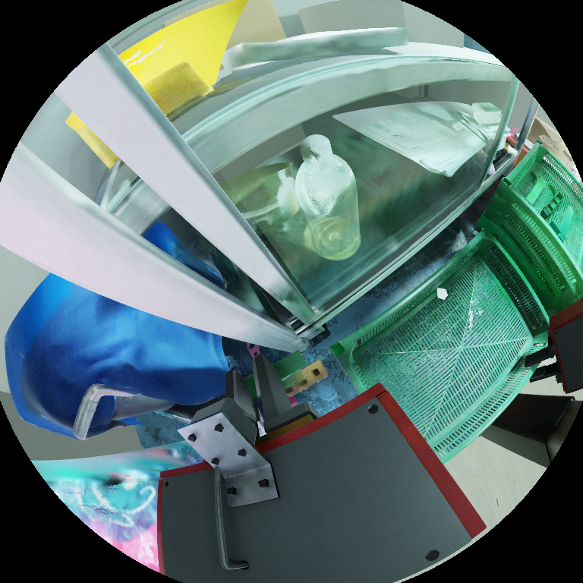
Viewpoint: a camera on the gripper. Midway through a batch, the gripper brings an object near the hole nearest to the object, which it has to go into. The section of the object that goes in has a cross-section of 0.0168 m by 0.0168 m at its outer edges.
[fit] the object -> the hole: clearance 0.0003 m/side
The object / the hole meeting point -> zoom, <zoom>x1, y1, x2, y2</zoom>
<zoom>230, 340, 330, 440</zoom>
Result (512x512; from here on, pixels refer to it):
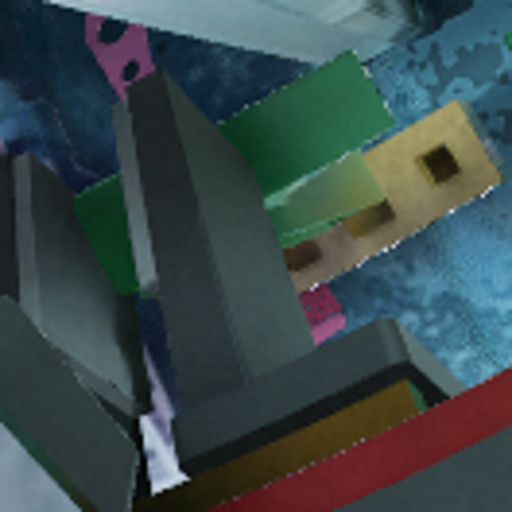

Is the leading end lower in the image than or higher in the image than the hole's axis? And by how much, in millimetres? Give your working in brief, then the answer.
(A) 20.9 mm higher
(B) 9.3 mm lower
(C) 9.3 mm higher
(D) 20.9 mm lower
Leading end at [350, 184], hole at [363, 207]
Gap along the axis ≈ 23.1 mm
Pushed straight in, it lands at [367, 181]
Its miss has a component of 26.1 px toward the top of the picture
Scale that way ≈ 2.82 px/mm
Offset = 26.1 / 2.82 = 9.3 mm
=> C

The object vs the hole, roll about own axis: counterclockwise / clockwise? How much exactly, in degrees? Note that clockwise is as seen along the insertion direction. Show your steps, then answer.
Across its leading end, its midline runs from [337, 162] to [362, 206]
Matched to the hole, that would run from [337, 162] to [362, 206]
So it's rolled about 0°
=> 0°

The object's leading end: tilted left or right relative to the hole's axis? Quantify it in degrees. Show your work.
Leading end at [350, 184]
50 mm back along its center line: [320, 191]
If it were straight, that would be at [305, 192]
The difference has a component of 14.5 px right
At about 3.42 px/mm, that's 14.5 / 3.42 = 4.2 mm
Its back end leans asin(4.2 / 50) = 5° that way, so its leading end points left
=> Left, 5°

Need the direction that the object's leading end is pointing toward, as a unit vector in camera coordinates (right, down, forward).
[0.20, 0.34, 0.92]
